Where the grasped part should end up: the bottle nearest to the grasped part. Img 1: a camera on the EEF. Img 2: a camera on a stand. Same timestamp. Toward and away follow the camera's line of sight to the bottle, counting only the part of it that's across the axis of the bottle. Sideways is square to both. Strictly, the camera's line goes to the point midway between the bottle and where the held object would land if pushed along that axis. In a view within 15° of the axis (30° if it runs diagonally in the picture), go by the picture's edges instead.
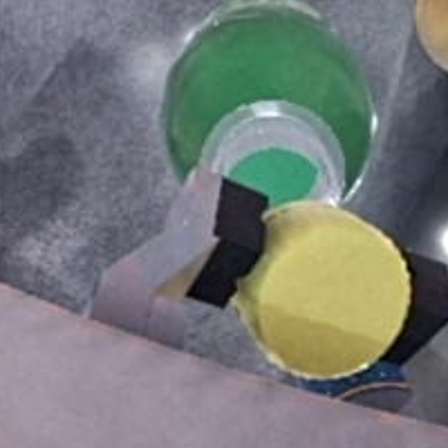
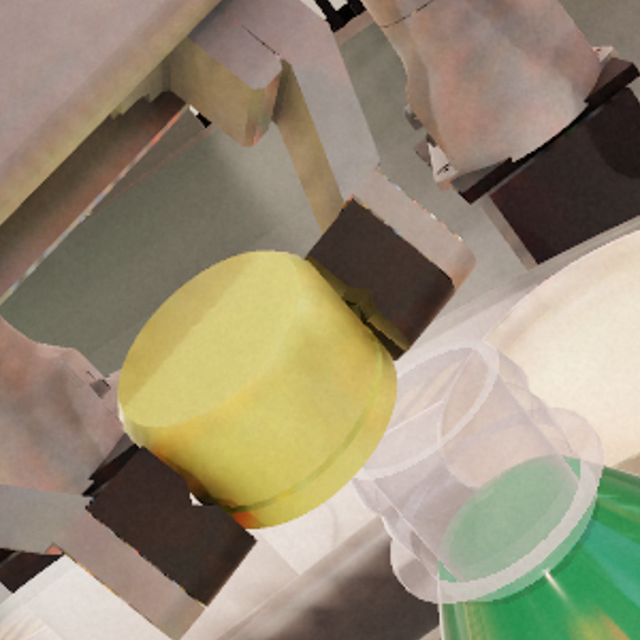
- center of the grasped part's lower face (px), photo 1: (305, 277)
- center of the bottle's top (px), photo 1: (274, 200)
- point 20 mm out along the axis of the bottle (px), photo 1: (277, 238)
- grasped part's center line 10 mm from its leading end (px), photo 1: (319, 290)
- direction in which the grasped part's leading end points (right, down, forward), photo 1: [-0.31, 0.00, 0.95]
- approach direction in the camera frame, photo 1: [-0.12, -0.18, 0.98]
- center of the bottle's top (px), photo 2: (418, 406)
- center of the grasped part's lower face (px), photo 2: (295, 424)
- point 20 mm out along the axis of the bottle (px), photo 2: (324, 292)
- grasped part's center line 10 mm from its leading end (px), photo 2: (251, 379)
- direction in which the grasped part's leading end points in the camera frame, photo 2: [0.50, 0.65, 0.58]
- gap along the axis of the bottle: 6.2 mm
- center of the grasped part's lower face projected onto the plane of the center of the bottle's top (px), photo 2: (324, 457)
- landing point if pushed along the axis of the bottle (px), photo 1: (303, 264)
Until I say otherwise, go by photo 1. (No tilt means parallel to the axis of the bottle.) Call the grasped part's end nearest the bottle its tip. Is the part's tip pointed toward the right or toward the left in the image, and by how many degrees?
Toward the left, 12°
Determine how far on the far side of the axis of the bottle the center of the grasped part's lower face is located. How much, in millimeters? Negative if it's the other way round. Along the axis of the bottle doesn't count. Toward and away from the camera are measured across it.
14.8
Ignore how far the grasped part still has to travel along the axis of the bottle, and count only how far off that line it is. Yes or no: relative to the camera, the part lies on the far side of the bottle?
Yes
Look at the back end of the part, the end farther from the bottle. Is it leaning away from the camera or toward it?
Toward it
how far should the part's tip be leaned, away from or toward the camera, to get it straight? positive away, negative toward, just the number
-9°
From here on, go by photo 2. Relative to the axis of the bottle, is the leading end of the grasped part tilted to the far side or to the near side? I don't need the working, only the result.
far side
